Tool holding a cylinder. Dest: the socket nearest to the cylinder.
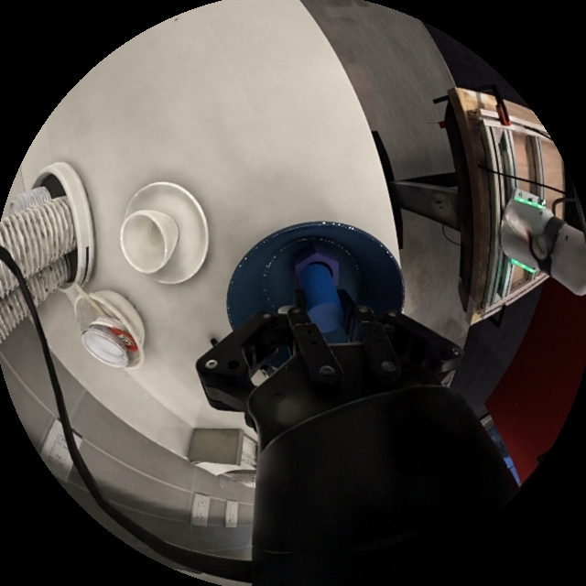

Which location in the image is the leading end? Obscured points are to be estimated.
(315, 277)
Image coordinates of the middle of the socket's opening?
(317, 275)
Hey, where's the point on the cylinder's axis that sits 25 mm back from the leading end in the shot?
(318, 292)
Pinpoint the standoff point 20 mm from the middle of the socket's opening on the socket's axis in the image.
(320, 285)
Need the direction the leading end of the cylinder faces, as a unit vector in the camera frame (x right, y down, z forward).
[-0.03, -0.57, 0.82]
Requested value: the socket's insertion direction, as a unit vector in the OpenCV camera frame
[-0.02, -0.50, 0.86]
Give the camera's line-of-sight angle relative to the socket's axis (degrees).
27
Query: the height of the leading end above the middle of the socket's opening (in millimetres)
2.4
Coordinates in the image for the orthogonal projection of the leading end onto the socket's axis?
(317, 277)
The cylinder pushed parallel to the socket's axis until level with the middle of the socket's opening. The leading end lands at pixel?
(314, 276)
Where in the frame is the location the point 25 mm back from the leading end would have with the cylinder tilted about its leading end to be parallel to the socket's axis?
(318, 290)
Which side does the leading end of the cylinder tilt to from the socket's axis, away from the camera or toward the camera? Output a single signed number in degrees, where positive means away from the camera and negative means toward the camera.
-4
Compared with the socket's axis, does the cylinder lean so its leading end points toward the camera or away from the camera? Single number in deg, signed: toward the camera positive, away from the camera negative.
+4
